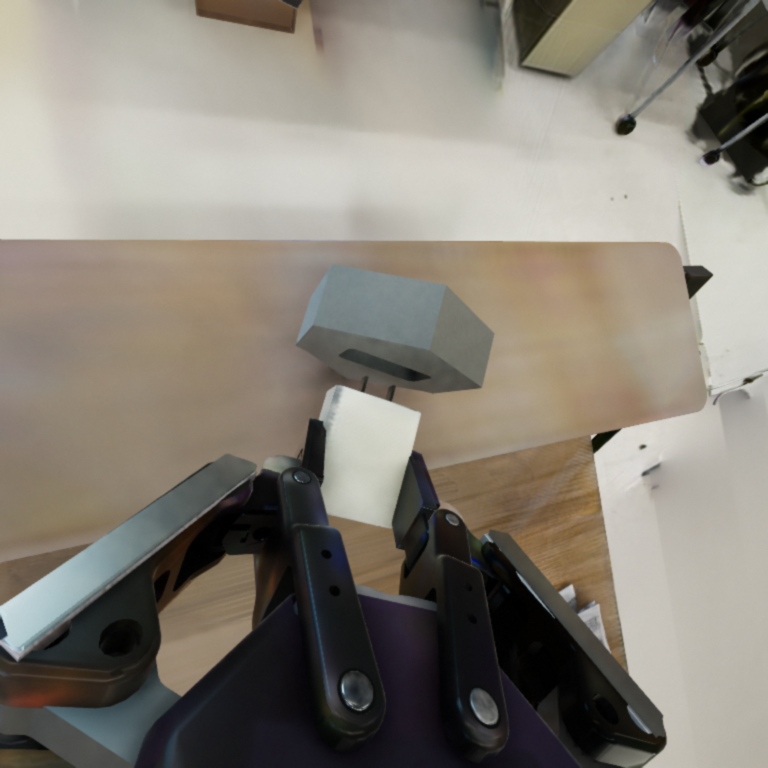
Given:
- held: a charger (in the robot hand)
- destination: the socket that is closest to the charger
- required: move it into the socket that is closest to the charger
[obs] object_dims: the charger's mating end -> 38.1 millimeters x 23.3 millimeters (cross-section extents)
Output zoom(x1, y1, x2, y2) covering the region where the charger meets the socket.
zoom(230, 310, 520, 600)
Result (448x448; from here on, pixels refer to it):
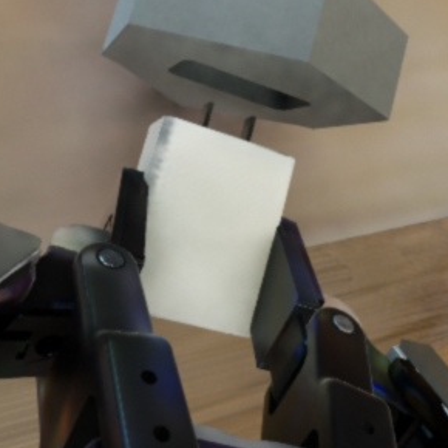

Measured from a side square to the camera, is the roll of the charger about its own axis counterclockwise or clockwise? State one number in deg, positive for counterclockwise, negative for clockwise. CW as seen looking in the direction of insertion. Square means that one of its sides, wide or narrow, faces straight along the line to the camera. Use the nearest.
-16

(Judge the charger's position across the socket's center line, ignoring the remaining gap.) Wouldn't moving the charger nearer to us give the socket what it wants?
No

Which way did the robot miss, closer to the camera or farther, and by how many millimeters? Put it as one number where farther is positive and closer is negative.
-3.6 mm

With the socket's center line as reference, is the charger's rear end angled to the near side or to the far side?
near side

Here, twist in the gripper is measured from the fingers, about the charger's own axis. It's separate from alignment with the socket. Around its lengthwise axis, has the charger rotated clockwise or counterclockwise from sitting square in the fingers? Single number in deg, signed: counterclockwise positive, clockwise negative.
-1
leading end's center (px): (230, 110)
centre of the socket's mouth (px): (237, 87)
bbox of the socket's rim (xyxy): [164, 57, 315, 111]
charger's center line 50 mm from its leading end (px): (181, 291)
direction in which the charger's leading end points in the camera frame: [0.25, -0.94, 0.23]
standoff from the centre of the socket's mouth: 7.8 mm
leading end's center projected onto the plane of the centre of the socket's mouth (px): (237, 84)
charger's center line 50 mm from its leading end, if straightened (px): (180, 289)
